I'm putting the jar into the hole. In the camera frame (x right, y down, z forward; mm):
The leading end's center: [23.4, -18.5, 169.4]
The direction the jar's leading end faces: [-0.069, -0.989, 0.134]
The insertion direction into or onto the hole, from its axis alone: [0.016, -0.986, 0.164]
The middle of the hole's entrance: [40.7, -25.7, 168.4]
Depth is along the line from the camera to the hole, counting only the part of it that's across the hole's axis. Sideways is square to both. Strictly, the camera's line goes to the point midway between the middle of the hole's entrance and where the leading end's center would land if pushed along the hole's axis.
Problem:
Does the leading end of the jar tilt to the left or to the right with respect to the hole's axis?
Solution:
Left

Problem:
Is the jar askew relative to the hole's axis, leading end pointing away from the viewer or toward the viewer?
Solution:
Toward

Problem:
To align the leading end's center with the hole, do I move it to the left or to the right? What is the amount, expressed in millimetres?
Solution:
17.4 mm right
